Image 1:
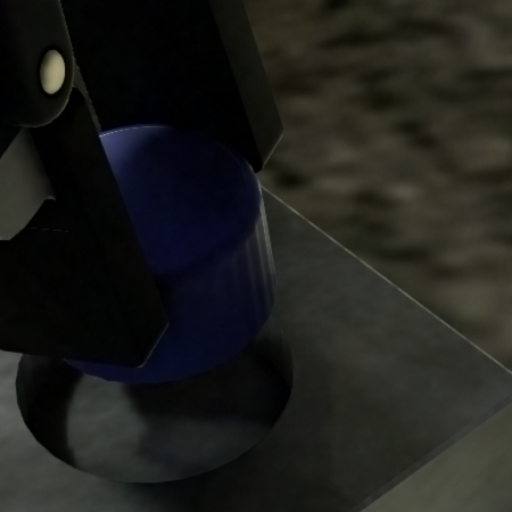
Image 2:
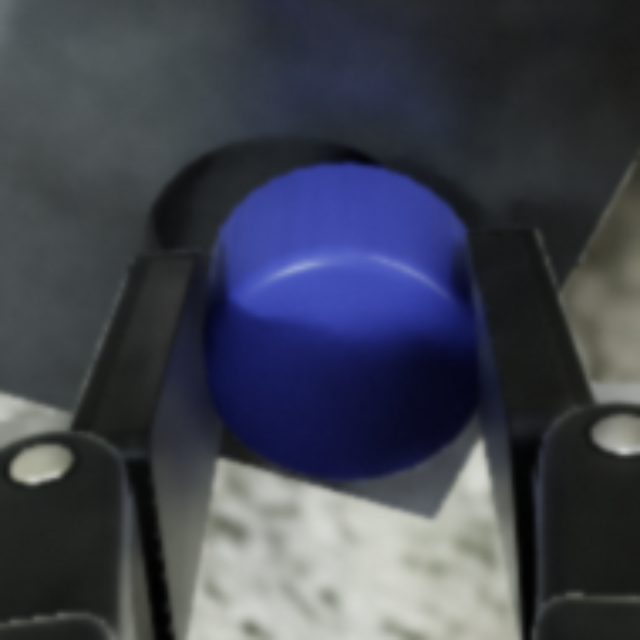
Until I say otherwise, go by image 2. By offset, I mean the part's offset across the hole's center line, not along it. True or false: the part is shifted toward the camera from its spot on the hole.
True
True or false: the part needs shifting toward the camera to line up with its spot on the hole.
False
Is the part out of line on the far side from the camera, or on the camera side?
On the camera side, 3.0 mm.
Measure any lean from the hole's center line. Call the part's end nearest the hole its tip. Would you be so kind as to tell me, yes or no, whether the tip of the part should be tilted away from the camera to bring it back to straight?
No
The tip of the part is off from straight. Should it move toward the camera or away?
toward
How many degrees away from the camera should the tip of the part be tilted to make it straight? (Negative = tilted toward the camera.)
-2°
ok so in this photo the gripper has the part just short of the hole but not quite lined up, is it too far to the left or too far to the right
too far to the right
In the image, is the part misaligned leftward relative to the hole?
No
